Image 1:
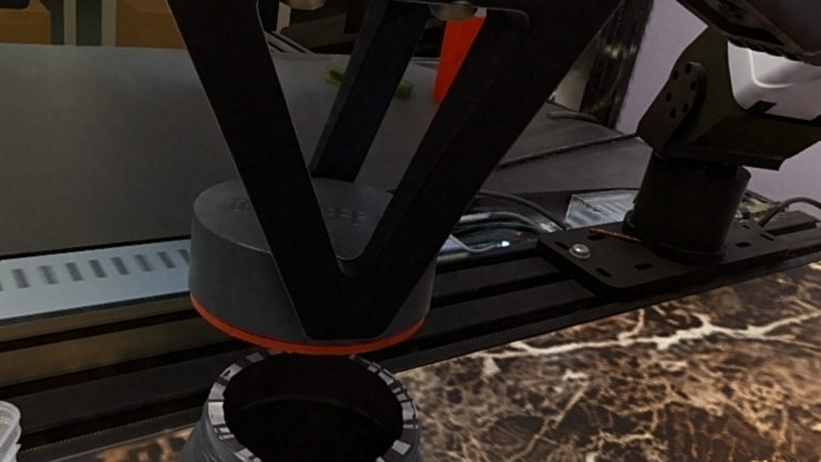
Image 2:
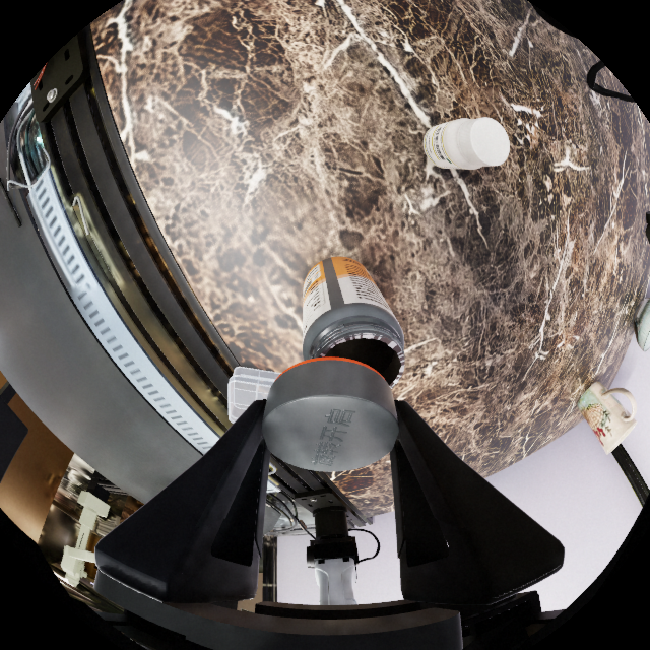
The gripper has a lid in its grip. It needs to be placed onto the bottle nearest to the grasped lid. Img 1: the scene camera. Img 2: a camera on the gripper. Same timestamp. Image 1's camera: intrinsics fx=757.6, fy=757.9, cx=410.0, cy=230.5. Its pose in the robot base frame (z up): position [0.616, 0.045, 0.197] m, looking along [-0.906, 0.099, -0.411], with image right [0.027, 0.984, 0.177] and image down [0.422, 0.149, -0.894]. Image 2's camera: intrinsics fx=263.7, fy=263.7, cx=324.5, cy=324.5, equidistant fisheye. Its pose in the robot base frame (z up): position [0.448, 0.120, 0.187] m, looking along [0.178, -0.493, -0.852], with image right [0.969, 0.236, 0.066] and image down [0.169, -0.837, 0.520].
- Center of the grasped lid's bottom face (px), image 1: (310, 296)
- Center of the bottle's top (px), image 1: (315, 405)
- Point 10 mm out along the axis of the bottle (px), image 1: (322, 365)
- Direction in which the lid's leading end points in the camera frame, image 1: [-0.15, 0.93, 0.34]
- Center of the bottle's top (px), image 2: (360, 372)
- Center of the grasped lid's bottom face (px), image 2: (330, 403)
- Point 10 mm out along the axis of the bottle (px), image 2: (364, 387)
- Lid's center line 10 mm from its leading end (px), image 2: (330, 422)
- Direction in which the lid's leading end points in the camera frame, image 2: [0.02, -0.52, 0.85]
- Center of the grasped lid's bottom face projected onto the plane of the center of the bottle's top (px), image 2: (327, 375)
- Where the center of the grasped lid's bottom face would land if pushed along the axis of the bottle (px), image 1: (301, 361)
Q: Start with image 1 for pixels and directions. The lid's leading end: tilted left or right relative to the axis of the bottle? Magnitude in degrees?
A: 1.3° right
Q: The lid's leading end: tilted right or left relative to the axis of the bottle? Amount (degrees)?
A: 1.3° right
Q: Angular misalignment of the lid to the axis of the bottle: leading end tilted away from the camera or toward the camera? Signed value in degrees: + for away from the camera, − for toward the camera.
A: -4.6
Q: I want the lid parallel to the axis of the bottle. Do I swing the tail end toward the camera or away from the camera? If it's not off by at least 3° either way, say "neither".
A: Toward
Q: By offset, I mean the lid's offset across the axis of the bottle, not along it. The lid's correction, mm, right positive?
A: 4.5 mm
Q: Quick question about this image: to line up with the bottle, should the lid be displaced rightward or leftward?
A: It should be displaced rightward.
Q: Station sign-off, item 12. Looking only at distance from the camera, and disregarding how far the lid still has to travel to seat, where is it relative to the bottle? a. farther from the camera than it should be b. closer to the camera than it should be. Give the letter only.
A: a
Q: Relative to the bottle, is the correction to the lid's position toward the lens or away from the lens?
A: Toward the lens
